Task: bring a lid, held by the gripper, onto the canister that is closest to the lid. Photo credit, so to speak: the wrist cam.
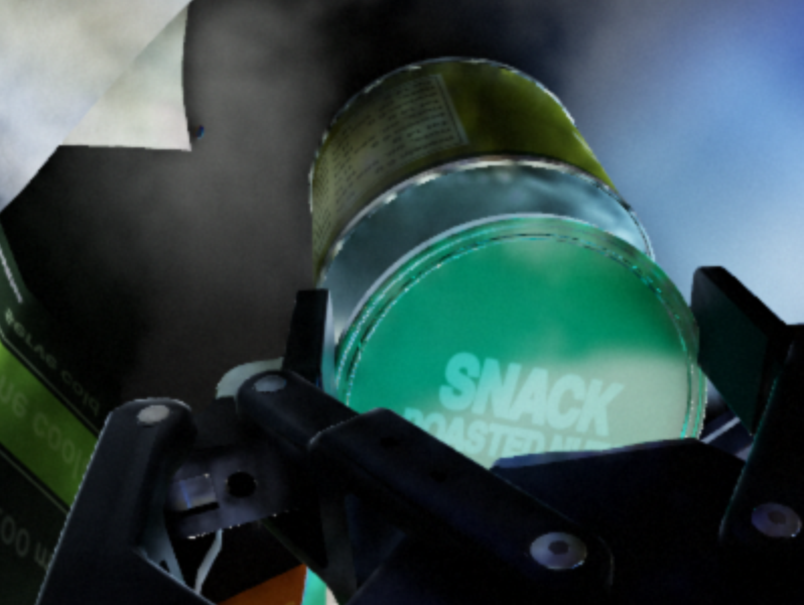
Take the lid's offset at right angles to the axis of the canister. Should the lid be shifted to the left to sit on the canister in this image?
Yes
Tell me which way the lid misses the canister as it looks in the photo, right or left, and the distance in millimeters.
Right, 0.7 millimeters
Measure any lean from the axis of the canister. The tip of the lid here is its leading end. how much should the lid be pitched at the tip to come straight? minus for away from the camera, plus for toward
+24.5°
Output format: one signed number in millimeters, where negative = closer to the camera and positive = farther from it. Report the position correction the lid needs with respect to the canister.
-6.4
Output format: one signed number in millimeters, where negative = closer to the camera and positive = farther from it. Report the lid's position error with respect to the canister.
6.4
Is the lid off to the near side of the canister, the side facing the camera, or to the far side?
far
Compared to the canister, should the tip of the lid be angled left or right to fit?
Right.
